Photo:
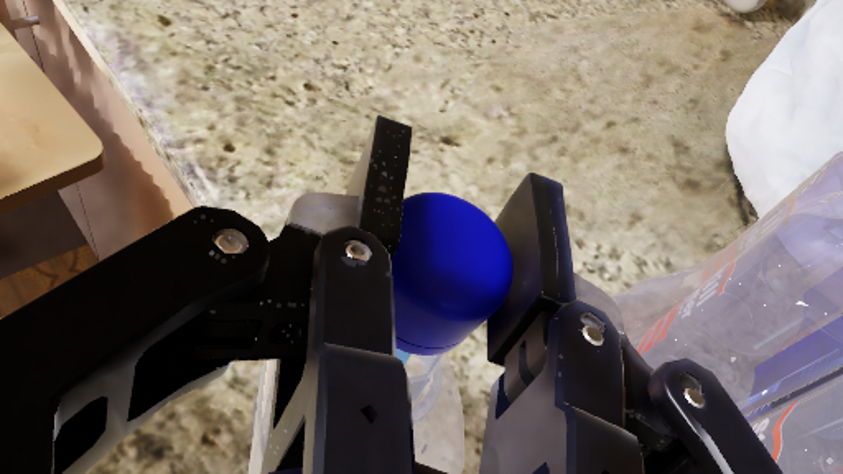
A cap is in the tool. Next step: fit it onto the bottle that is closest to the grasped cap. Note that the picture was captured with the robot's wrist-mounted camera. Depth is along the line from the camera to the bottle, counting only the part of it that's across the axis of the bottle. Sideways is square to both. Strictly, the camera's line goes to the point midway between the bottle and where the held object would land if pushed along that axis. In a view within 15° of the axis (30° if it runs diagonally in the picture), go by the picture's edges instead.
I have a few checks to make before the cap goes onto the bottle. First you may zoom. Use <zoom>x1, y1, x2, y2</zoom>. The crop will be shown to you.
<zoom>270, 180, 520, 430</zoom>
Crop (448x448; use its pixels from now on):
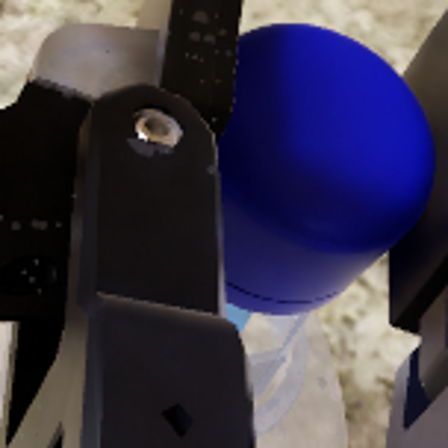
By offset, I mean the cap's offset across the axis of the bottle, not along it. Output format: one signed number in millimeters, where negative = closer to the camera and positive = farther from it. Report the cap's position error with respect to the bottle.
-1
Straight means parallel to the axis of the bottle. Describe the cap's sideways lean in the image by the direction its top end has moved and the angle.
Right, 7°
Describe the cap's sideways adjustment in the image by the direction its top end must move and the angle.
Left, 7°
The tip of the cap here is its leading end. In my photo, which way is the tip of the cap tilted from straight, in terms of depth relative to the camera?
Toward the camera
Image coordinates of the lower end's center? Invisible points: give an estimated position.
(260, 204)
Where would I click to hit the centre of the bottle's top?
(233, 289)
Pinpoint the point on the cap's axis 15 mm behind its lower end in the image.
(310, 143)
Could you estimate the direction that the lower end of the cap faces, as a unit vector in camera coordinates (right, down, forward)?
[-0.38, 0.53, 0.76]
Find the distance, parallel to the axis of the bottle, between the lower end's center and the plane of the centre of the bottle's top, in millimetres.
26 mm
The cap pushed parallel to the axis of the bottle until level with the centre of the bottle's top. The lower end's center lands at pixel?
(216, 291)
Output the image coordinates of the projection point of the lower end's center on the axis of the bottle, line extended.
(278, 203)
